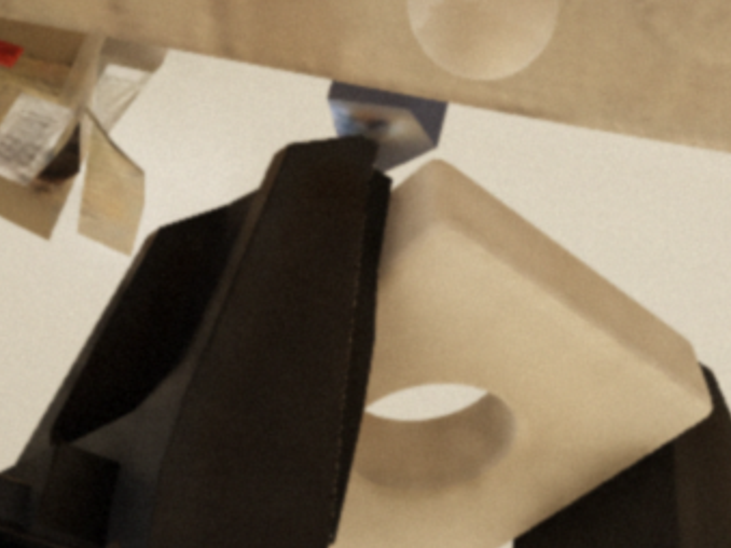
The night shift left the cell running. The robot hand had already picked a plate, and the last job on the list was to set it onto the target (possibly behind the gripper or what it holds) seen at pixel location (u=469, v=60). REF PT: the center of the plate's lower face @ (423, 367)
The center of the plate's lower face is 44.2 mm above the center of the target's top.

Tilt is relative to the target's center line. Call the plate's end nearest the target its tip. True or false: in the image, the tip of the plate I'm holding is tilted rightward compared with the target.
False
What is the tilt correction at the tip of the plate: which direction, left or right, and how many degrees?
Right, 16°
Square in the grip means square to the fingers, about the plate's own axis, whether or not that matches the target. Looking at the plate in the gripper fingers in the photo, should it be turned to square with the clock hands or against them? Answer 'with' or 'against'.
against
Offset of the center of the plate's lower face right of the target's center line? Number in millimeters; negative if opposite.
3
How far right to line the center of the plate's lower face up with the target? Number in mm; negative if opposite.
-3
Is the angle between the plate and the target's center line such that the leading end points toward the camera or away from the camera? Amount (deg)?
18° away
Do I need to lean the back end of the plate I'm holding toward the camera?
No.
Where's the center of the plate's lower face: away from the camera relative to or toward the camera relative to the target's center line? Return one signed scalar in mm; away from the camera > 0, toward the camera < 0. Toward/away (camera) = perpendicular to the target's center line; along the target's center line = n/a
-2
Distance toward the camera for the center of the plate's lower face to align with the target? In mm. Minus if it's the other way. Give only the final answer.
-2
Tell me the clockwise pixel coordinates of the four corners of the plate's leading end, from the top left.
(127, 399), (435, 146), (700, 337), (414, 528)
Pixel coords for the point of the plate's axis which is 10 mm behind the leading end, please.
(433, 441)
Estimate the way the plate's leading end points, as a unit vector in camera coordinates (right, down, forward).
[-0.16, -0.69, 0.71]
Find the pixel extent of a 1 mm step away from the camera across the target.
4.8
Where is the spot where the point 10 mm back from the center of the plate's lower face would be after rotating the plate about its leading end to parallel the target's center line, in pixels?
(403, 452)
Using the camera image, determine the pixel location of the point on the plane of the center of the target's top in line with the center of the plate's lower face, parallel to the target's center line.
(494, 59)
